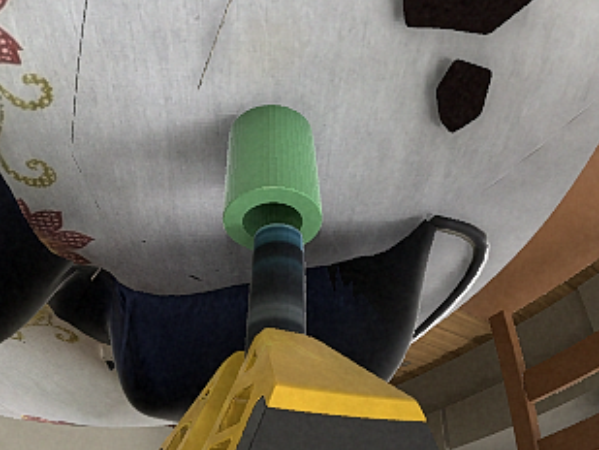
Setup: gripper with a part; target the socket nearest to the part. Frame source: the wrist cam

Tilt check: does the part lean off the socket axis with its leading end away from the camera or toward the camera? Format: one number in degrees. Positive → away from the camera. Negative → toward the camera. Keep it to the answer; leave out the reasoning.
-1
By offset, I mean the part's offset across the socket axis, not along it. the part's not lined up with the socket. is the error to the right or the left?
to the right
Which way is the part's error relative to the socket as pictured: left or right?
Right
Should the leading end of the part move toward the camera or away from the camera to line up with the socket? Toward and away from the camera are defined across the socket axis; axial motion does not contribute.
Toward
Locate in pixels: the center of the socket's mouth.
(272, 222)
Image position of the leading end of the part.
(278, 238)
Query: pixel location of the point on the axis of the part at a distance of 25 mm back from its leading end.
(277, 310)
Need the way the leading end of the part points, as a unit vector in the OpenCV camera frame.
[0.10, -0.67, 0.73]
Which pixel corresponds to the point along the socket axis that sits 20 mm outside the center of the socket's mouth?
(272, 278)
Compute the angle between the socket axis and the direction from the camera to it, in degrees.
50°
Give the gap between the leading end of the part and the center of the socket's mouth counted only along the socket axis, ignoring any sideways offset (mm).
2.2 mm
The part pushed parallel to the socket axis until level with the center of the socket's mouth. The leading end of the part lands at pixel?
(278, 233)
